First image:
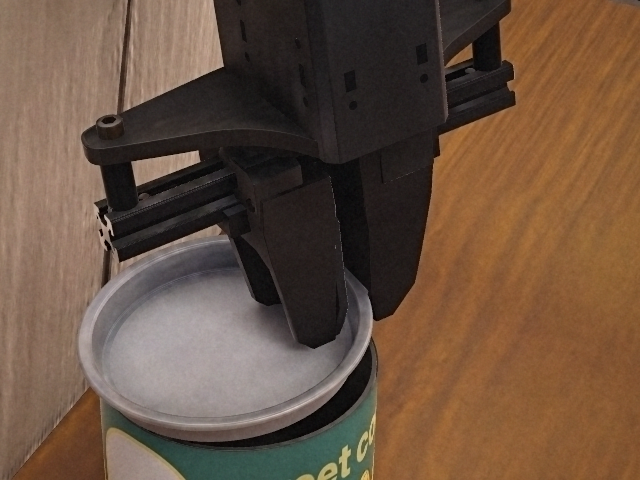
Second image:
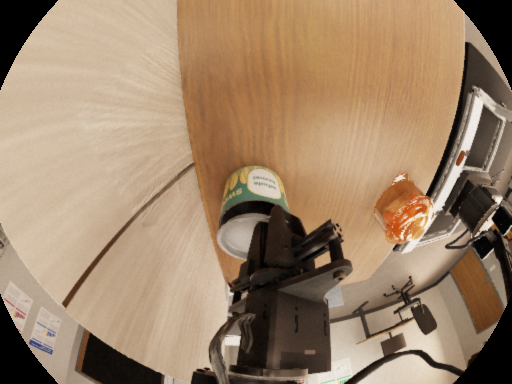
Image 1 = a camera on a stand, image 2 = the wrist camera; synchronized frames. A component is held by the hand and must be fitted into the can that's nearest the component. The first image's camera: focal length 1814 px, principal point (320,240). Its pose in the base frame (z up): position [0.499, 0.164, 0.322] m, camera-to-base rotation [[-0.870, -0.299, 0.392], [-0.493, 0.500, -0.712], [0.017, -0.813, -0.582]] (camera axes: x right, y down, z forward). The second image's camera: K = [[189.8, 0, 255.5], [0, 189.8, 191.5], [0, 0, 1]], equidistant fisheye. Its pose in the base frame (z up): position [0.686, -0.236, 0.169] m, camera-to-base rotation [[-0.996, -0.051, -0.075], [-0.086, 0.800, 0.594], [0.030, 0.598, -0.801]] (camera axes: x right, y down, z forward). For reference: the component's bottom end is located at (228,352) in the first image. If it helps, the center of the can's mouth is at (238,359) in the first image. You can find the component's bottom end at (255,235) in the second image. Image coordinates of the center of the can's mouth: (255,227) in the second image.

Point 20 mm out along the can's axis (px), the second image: (256,245)
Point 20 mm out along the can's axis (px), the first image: (237,291)

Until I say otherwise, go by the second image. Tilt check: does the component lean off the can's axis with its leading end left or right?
Right

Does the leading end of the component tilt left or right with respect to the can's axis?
Right
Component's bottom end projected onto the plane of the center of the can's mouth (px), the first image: (228,371)

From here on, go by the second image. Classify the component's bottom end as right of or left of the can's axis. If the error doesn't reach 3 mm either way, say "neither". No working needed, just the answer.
neither

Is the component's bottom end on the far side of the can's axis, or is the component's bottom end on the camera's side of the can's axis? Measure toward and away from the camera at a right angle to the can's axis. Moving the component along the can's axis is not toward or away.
Far side
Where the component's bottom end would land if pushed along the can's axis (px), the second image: (255,230)
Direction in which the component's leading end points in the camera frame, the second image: [0.04, -0.66, 0.75]

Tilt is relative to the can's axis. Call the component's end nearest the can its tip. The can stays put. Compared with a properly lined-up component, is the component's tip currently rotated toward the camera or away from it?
The tip is rotated 4° toward the camera.
